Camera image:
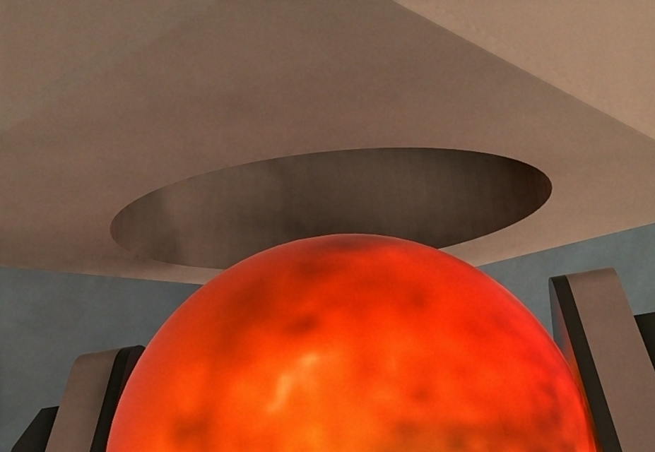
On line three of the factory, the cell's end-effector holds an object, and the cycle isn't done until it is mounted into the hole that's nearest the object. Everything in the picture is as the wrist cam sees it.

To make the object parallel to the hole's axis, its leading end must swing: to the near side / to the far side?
far side
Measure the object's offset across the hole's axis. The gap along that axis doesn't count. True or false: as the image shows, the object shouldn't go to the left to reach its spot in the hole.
True
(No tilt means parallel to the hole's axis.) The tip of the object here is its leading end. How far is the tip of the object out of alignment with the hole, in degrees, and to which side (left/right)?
3.1 degrees, left
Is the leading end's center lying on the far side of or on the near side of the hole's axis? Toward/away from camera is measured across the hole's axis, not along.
near side
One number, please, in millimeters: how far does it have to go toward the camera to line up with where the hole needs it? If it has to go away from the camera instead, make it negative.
-13.9 mm
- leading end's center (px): (316,237)
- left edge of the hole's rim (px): (117,244)
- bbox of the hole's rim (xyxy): [109, 147, 552, 269]
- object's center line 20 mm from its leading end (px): (346,433)
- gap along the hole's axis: 4.9 mm
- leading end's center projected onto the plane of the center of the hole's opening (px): (311,190)
